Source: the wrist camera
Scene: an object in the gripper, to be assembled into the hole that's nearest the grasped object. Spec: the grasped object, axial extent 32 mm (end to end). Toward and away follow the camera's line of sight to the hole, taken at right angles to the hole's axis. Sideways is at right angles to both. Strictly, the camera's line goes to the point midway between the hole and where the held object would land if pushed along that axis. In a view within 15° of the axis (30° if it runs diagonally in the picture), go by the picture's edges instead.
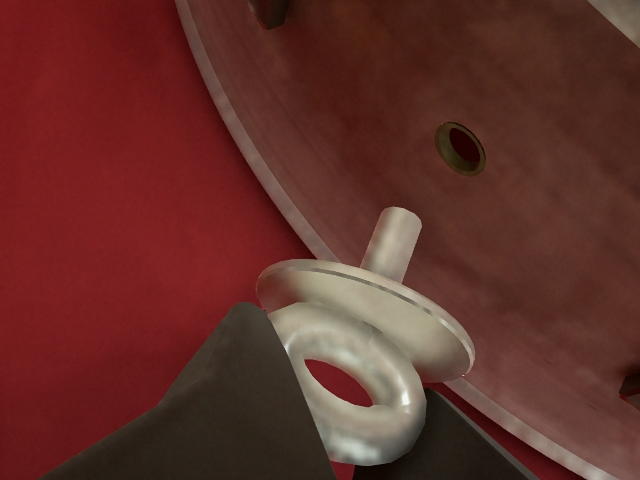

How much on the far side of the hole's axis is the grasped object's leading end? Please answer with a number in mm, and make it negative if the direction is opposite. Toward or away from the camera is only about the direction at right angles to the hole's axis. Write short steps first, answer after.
Leading end at [401, 219], hole at [458, 150]
Gap along the axis ≈ 9.2 mm
Pushed straight in, it lands at [446, 181]
Its miss has a component of 29.2 px farther from the camera
Scale that way ≈ 4.55 px/mm
Offset = 29.2 / 4.55 = 6.4 mm
Answer: 6.4
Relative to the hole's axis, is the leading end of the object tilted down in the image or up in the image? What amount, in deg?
24° up
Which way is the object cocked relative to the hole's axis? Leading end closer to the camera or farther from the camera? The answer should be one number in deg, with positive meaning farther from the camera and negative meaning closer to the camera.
6
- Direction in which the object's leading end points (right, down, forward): [0.36, -0.81, 0.45]
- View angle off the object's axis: 59°
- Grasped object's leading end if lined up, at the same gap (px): [410, 190]
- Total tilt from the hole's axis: 25°
